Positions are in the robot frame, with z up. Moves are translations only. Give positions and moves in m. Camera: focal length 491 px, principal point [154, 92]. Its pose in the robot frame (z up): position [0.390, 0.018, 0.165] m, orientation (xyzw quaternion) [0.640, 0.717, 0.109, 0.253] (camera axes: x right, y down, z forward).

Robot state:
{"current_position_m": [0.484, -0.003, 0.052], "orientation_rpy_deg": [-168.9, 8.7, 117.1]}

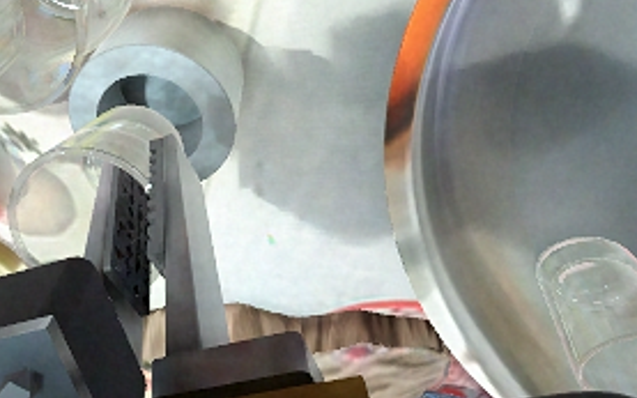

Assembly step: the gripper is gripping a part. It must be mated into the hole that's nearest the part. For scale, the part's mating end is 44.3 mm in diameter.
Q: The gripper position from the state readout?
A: [0.484, -0.003, 0.052]

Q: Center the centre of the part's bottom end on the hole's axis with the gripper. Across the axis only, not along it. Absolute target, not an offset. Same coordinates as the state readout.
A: [0.482, -0.002, 0.052]
